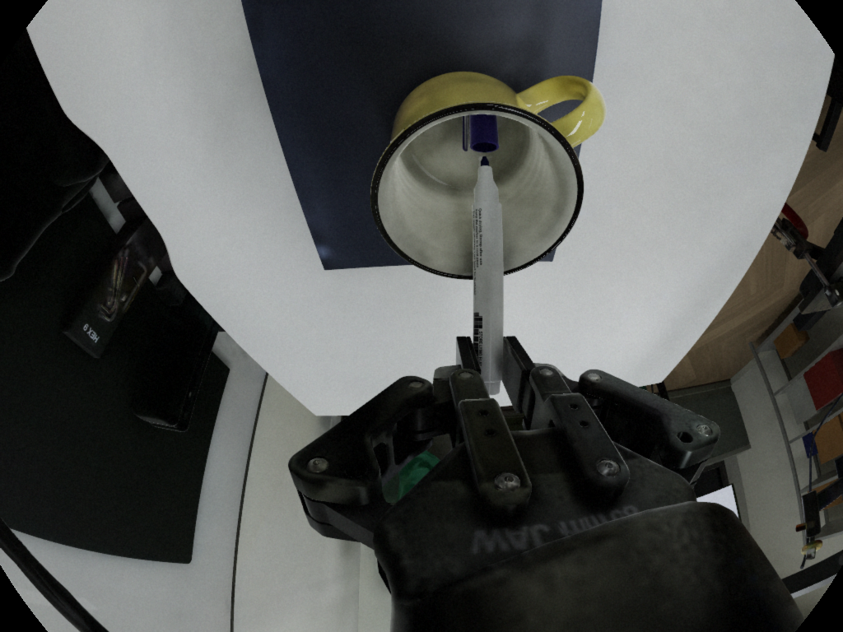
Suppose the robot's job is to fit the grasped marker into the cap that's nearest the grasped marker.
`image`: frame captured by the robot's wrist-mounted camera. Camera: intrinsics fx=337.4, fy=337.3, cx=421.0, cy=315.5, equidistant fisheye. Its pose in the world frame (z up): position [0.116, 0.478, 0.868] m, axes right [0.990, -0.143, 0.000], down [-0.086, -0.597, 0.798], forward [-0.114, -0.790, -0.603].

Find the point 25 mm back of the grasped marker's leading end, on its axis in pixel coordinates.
(486, 199)
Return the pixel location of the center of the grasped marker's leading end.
(484, 156)
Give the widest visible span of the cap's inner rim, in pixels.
24
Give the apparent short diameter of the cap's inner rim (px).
9
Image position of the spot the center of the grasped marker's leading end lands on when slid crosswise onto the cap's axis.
(484, 157)
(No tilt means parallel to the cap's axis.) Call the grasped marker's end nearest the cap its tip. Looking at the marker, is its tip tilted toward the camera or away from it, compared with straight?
away
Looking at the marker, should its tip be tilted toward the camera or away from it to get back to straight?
toward
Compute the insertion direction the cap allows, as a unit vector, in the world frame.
[0.10, 0.66, -0.74]
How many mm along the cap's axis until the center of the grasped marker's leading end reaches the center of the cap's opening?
6.1 mm
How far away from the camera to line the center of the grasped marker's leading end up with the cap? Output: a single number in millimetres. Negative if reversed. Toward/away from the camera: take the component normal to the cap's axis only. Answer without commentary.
1.9
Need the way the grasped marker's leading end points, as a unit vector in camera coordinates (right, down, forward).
[0.01, -1.00, 0.02]
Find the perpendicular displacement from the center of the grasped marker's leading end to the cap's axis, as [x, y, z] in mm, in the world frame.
[0.4, -1.4, -1.2]
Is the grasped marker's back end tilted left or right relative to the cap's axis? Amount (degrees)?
1.1 deg right
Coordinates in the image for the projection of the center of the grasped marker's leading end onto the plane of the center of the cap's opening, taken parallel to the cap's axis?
(484, 146)
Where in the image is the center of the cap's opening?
(484, 147)
